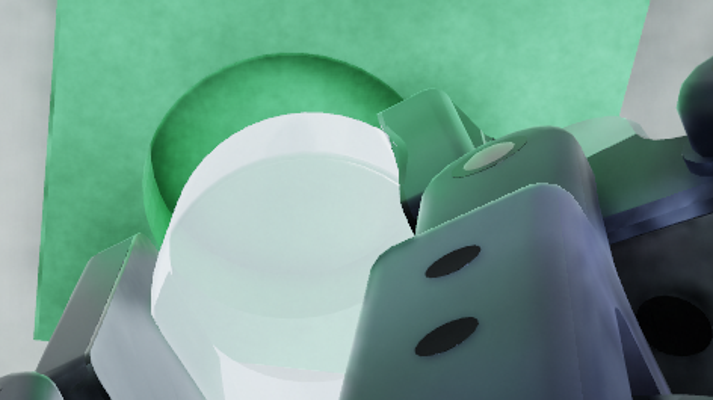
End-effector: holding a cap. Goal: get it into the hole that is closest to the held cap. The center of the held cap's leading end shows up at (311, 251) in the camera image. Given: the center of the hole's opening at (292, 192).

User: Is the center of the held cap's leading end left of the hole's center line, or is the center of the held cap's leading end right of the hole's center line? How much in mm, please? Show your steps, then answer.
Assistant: Leading end at (311, 251), hole at (292, 192)
Gap along the axis ≈ 14.6 mm
Pushed straight in, it lands at (309, 190)
Its miss has a component of 17.1 px right
Scale that way ≈ 8.79 px/mm
Offset = 17.1 / 8.79 = 1.9 mm
=> 1.9 mm right
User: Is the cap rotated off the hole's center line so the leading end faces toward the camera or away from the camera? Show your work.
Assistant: If it were straight, the cap would be seen about 28° from end-on
It's seen about 17° from end-on
Its tail end leans 28 - 17 = 11° toward the camera, so its leading end points away from the camera
=> Away
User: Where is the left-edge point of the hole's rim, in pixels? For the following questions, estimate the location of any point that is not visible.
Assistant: (142, 196)
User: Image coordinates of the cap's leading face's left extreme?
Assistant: (169, 254)
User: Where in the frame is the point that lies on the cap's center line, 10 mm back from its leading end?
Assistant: (311, 281)
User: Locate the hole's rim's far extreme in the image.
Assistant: (296, 318)
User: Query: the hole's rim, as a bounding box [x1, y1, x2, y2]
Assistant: [142, 52, 438, 318]
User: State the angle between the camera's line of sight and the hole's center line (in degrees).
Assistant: 26
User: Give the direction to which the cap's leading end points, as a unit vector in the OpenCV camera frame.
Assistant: [-0.06, -0.28, 0.96]
